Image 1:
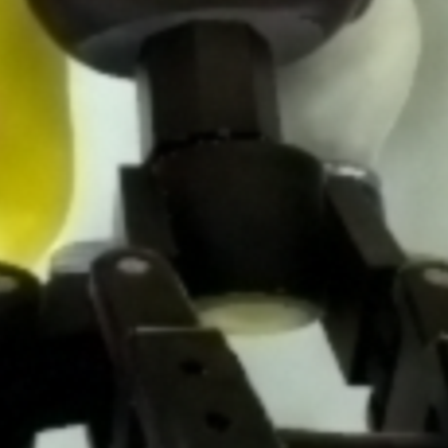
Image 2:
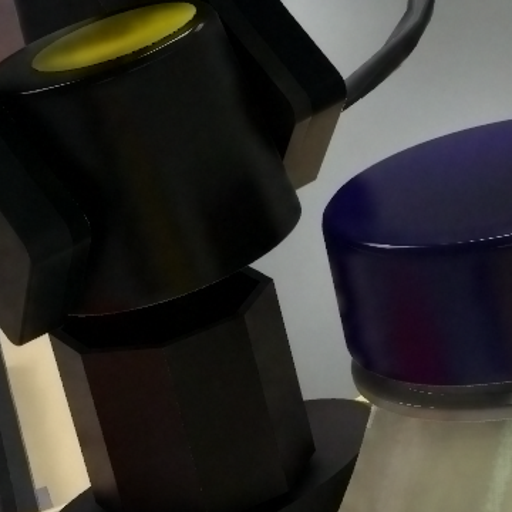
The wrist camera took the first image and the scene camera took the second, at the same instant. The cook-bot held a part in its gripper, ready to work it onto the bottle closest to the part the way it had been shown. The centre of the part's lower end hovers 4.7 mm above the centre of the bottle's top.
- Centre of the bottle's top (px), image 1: (211, 157)
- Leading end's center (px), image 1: (235, 177)
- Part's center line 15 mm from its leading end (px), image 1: (238, 254)
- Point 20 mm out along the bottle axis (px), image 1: (221, 261)
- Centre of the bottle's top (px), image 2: (160, 305)
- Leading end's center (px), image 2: (170, 253)
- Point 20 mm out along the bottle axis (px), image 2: (117, 143)
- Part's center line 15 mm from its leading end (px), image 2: (127, 135)
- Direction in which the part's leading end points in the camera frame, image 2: [0.30, 0.88, 0.36]
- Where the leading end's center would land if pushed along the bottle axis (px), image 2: (180, 290)
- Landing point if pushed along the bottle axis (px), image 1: (233, 154)

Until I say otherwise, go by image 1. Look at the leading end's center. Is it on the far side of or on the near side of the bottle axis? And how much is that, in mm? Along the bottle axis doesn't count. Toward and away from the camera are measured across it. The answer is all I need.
0.8 mm to the near side

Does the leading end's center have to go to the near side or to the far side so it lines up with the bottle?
Far side

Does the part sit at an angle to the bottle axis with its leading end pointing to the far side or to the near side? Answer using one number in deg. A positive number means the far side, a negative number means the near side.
4

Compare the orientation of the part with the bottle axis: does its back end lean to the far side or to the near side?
Near side

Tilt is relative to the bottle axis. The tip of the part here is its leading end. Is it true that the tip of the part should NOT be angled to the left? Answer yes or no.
no

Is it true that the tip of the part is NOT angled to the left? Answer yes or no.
yes
